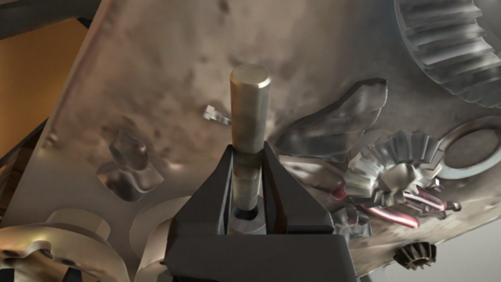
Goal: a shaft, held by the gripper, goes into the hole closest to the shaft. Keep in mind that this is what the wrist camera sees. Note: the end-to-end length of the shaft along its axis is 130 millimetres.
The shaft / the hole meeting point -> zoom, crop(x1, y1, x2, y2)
crop(160, 100, 310, 250)
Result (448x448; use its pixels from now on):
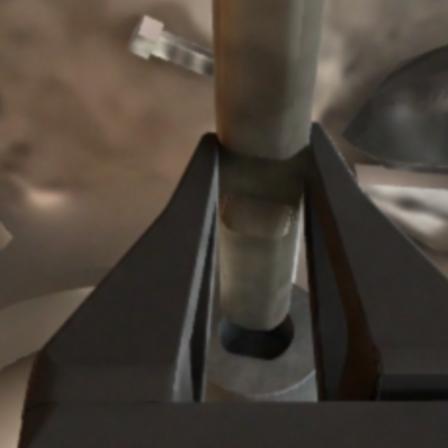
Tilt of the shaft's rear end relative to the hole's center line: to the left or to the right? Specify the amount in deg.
Right, 1°
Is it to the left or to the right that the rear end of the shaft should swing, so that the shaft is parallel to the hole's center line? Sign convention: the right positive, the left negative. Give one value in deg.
-1
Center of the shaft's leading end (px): (255,302)
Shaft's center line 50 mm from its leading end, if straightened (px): (256,175)
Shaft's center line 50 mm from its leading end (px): (259,206)
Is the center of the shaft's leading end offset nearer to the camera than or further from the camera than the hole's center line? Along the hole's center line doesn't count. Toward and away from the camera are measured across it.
Further
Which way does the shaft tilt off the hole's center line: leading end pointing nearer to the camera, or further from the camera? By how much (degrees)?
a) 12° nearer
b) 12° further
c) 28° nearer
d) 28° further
b
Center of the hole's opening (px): (256,329)
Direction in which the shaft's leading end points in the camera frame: [-0.04, 0.65, 0.76]
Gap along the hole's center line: 10.3 mm
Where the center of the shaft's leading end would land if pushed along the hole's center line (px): (255,324)
